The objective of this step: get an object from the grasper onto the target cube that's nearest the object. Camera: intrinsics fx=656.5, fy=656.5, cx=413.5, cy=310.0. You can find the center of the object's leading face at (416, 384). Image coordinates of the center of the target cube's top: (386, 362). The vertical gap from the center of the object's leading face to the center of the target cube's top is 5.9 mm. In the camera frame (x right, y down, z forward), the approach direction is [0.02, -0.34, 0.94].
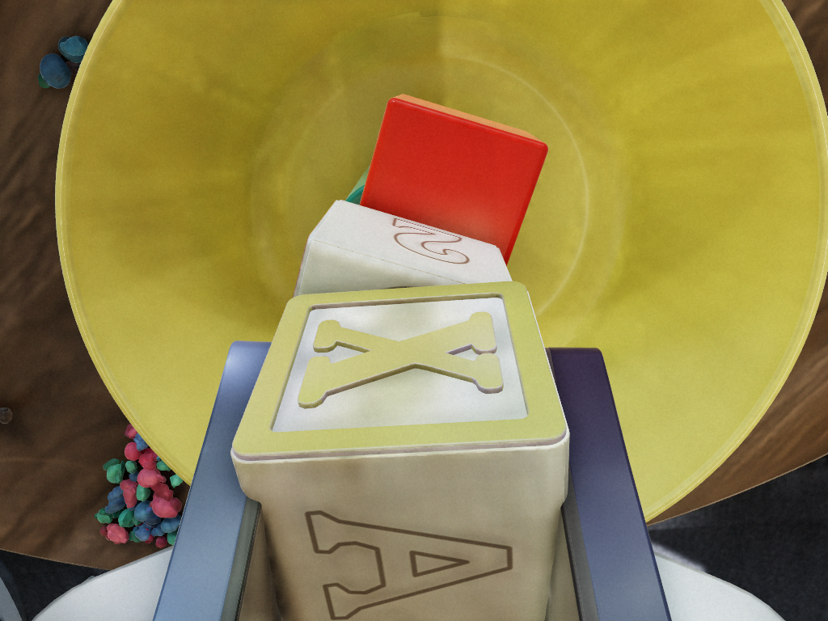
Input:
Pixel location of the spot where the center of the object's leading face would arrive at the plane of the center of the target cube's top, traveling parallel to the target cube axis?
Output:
(417, 366)

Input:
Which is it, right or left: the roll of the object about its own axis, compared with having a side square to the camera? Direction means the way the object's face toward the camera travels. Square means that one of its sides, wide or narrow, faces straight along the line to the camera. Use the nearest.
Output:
Left

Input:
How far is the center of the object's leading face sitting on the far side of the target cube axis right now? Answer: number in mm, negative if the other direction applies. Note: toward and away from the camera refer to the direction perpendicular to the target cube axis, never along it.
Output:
0.1

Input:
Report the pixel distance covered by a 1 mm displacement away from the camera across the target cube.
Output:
6.4

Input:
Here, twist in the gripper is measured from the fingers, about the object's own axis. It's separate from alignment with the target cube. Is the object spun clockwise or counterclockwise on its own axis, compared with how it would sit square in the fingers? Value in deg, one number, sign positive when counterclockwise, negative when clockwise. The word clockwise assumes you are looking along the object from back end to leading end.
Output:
6

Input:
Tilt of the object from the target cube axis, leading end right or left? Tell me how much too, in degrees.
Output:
1° left

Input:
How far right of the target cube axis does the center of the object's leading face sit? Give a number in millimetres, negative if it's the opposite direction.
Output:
4.5

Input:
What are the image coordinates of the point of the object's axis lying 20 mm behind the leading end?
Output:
(414, 494)

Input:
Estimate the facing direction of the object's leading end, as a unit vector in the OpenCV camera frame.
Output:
[0.02, -0.50, 0.87]

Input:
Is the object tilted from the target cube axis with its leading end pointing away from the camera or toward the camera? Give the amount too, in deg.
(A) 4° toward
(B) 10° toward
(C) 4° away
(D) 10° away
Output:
B

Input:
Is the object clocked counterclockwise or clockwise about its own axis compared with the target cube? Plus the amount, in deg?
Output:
22° counterclockwise

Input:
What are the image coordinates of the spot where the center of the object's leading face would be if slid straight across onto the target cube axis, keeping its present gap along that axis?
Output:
(383, 380)
